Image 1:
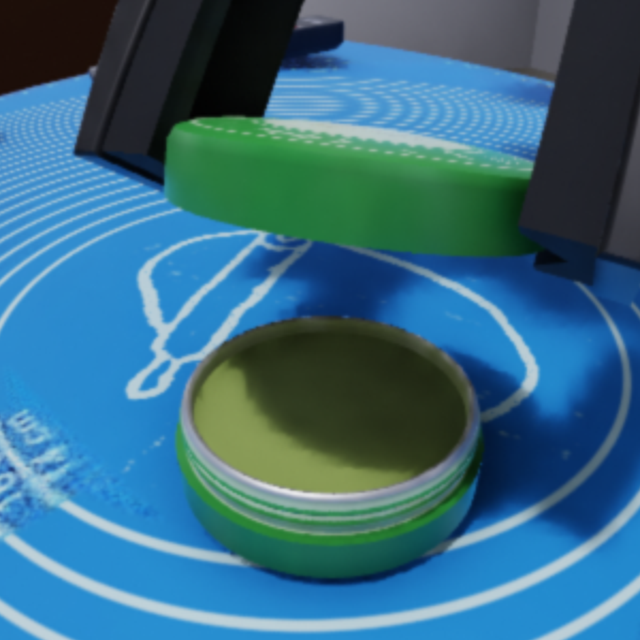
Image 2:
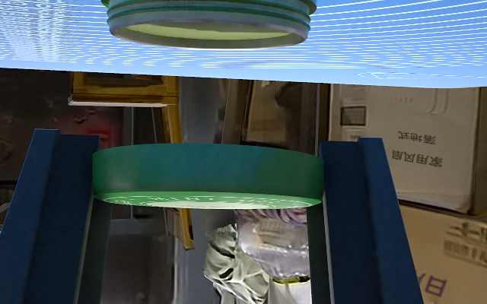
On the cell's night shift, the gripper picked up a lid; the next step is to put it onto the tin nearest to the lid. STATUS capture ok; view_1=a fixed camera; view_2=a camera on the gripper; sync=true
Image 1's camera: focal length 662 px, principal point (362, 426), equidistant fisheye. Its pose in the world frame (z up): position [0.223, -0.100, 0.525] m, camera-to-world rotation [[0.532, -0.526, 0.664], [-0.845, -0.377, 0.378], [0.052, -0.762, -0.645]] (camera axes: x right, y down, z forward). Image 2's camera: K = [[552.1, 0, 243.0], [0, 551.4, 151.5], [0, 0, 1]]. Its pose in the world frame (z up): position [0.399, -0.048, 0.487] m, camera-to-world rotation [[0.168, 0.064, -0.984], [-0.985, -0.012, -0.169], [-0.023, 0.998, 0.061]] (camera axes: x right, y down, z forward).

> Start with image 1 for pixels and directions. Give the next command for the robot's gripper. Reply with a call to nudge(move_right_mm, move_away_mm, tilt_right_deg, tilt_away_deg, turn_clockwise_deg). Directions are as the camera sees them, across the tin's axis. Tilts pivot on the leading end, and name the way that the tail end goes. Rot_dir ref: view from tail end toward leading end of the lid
nudge(-2.5, -3.9, -5, -11, 0)
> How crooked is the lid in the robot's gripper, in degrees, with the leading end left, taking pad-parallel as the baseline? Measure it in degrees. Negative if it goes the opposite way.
0
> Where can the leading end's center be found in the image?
(358, 204)
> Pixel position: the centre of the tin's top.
(330, 390)
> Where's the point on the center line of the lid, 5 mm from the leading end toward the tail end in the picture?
(363, 164)
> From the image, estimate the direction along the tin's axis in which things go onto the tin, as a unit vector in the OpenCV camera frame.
[-0.05, 0.76, 0.65]
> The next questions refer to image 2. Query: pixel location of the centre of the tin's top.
(209, 38)
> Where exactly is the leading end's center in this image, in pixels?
(209, 161)
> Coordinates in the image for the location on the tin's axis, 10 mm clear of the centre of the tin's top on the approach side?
(208, 86)
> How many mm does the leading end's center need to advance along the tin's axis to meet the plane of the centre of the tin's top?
25.3 mm
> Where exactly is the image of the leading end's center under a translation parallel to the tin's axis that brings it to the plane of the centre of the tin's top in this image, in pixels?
(212, 35)
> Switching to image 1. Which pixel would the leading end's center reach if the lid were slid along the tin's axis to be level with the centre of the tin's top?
(349, 374)
